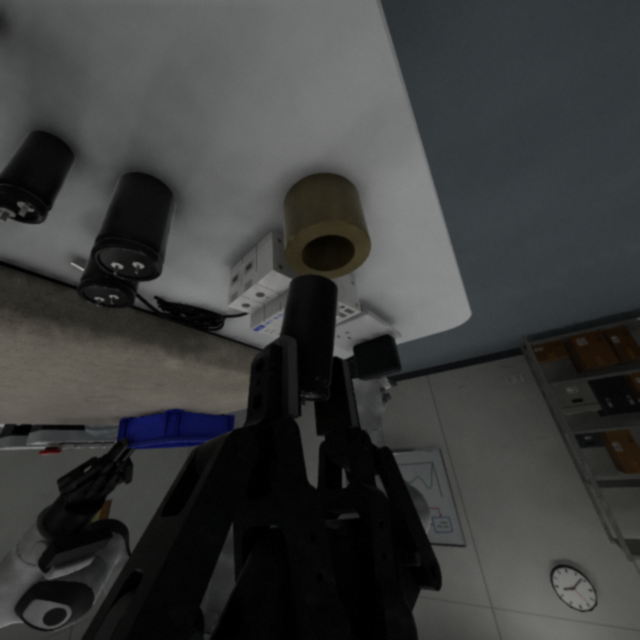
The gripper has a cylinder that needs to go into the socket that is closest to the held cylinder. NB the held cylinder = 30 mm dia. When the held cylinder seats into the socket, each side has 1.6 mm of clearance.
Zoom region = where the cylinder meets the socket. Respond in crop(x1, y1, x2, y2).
crop(140, 170, 380, 410)
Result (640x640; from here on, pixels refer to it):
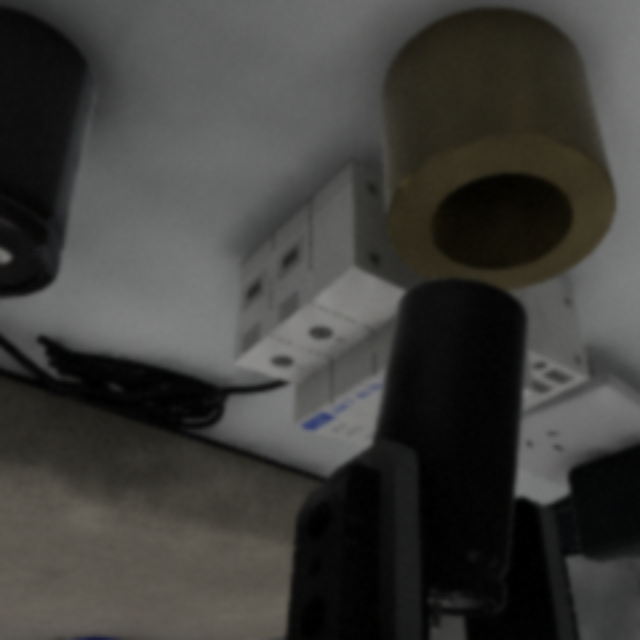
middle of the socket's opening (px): [502, 225]
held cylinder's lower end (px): [463, 314]
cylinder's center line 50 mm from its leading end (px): [435, 530]
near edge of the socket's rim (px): [498, 174]
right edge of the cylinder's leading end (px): [530, 317]
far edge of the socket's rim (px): [505, 269]
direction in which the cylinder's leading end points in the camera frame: [0.10, -0.90, 0.42]
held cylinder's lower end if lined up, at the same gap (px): [512, 297]
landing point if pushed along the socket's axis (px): [456, 243]
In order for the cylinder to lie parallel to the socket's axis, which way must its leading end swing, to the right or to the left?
left
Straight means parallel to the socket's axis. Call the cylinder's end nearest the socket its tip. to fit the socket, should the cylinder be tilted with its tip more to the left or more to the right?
left
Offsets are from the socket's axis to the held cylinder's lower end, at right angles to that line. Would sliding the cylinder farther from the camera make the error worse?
Yes
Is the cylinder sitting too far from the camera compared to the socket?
Yes
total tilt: 11°
